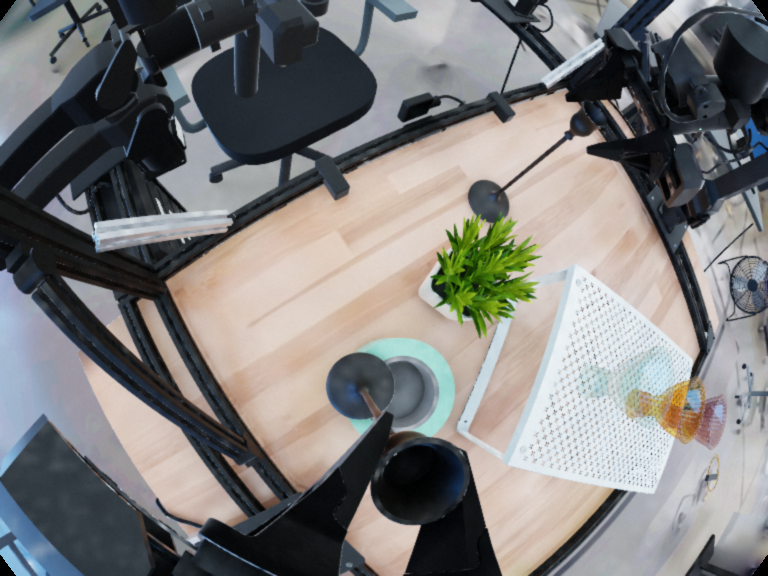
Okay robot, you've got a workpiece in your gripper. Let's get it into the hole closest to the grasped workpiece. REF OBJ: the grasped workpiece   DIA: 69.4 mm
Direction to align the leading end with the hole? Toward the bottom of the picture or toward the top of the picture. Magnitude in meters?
0.0110 m down
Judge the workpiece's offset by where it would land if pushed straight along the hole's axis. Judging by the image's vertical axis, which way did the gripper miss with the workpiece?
Up
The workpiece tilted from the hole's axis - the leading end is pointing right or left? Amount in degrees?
2 degrees right
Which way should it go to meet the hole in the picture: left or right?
Right
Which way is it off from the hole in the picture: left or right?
Left
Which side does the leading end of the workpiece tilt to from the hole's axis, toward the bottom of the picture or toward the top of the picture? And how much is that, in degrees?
0 degrees
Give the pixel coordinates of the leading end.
x=360, y=386
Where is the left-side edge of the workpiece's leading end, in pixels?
x=326, y=386
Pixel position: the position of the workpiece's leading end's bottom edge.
x=360, y=418
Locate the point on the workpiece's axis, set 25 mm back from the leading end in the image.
x=362, y=389
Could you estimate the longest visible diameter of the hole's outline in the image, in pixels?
69
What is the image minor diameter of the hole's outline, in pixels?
65
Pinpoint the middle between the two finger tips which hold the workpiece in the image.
x=419, y=436
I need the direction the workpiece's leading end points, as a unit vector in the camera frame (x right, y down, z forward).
[-0.16, 0.16, 0.98]
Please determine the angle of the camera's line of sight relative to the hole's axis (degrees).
17
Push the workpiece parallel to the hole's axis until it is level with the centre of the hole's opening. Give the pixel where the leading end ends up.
x=360, y=385
